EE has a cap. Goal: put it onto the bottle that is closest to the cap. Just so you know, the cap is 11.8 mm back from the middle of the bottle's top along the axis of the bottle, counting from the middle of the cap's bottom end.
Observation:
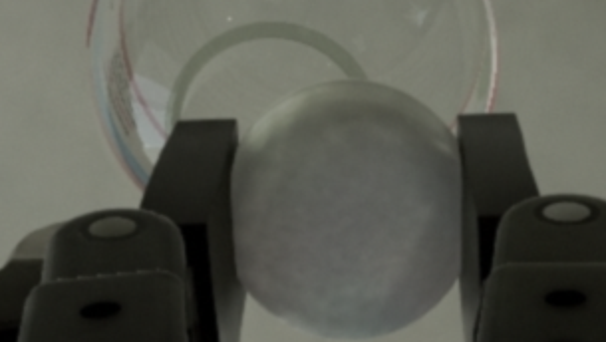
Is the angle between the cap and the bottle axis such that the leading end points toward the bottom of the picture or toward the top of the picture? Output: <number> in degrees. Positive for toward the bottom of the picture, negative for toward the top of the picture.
-1

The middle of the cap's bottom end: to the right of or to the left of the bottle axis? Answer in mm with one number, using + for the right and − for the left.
+10.3

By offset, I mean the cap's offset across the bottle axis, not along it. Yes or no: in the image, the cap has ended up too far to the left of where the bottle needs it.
No

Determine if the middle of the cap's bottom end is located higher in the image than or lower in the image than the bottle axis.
lower

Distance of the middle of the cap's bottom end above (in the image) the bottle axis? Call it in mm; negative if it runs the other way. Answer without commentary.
-2.9

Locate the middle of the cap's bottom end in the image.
[349, 197]

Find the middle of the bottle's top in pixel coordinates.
[267, 148]

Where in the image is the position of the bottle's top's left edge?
[175, 148]

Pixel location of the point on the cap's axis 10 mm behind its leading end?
[347, 222]

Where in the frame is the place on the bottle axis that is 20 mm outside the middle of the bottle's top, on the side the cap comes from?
[254, 191]

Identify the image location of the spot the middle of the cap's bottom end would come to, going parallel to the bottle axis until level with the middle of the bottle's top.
[351, 171]

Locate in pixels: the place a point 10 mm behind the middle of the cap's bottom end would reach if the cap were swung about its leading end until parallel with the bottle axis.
[347, 221]

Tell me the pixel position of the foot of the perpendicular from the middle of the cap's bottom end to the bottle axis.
[260, 173]
